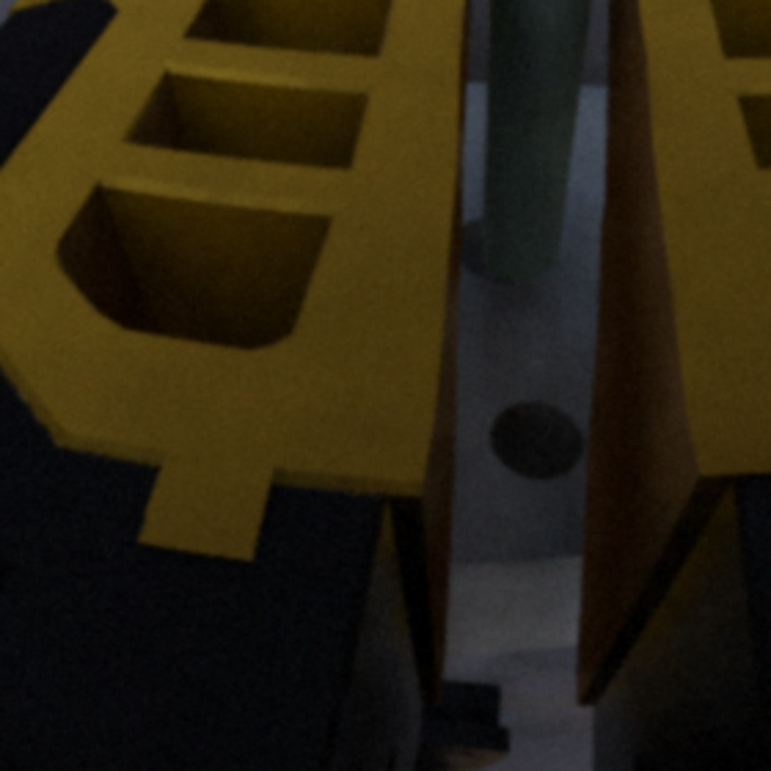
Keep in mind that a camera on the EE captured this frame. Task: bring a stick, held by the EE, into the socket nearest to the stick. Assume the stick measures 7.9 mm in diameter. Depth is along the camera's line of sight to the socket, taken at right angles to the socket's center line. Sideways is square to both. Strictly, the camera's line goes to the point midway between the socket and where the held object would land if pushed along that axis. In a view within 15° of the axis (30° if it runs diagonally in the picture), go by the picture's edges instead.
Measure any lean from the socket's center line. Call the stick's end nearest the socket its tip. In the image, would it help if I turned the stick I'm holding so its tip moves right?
No

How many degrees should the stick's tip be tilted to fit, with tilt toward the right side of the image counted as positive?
-10°

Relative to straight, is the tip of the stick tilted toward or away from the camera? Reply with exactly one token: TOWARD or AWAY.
AWAY

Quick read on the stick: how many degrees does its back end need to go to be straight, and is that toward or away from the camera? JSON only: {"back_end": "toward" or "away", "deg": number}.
{"back_end": "away", "deg": 10}

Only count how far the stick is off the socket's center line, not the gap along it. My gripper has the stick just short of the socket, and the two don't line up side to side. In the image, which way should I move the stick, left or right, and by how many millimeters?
Left, 2.3 mm

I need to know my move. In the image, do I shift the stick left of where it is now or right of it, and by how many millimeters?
Left of it, 2.3 mm

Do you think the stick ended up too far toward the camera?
Yes

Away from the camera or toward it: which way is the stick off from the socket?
toward

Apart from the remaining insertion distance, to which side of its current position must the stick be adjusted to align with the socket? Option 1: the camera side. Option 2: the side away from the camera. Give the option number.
2
